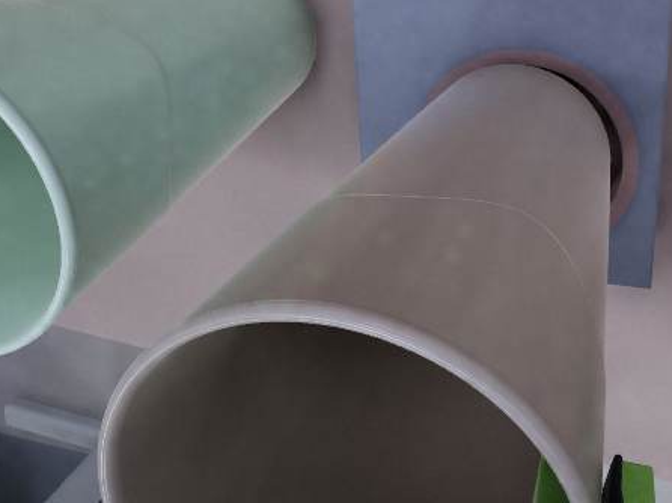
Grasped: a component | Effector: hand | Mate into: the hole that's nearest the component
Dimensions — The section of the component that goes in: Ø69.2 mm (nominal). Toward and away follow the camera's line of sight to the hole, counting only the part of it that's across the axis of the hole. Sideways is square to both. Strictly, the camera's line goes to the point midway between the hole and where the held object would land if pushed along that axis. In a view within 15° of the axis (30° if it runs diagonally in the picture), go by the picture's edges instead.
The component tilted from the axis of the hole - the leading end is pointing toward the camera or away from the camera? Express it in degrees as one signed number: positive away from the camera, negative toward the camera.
0
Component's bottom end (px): [517, 151]
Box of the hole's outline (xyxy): [431, 64, 622, 242]
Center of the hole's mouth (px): [524, 157]
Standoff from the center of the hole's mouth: 5 mm
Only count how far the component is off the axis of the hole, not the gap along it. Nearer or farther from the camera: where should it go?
farther
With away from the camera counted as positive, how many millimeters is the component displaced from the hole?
-3 mm
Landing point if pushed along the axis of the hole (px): [520, 145]
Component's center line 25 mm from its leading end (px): [502, 182]
